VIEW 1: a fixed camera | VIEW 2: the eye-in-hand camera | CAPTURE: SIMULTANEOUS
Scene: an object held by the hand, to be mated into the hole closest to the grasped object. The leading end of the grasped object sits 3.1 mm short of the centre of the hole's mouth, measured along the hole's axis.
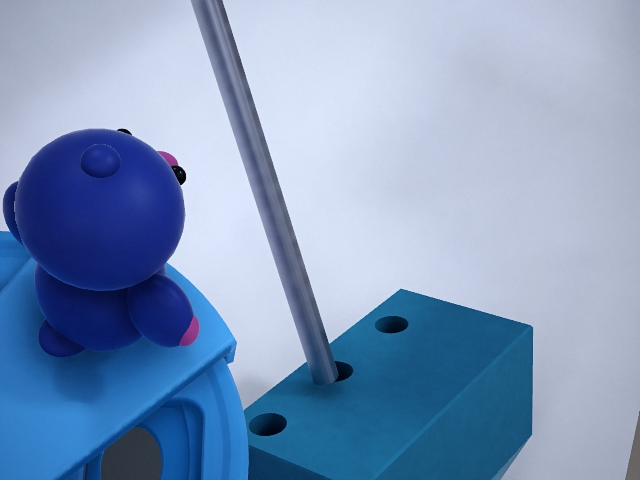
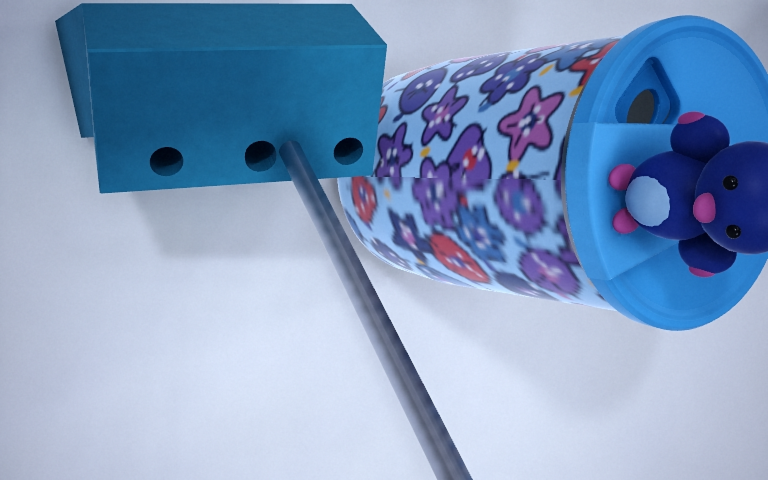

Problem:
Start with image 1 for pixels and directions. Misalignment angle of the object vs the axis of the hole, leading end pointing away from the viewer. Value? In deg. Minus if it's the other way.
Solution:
-1

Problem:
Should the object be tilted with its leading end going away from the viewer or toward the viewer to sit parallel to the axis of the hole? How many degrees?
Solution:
away, 1°

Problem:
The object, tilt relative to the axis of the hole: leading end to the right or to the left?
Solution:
right

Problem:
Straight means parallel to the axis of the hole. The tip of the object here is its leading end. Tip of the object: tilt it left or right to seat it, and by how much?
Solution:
Left by 9°

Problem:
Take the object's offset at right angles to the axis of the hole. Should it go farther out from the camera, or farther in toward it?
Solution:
Farther out from the camera, 7.5 mm.

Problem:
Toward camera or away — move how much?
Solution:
7.5 mm away from the camera.
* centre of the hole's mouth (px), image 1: (333, 371)
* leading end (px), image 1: (326, 378)
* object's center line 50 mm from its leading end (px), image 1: (271, 181)
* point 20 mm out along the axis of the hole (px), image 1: (327, 297)
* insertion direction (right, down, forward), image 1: [0.08, 0.89, 0.44]
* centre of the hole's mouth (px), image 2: (260, 156)
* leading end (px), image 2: (289, 149)
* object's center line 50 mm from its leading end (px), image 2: (356, 276)
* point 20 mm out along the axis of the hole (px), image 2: (277, 194)
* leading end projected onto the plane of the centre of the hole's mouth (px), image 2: (287, 143)
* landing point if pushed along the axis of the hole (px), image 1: (327, 389)
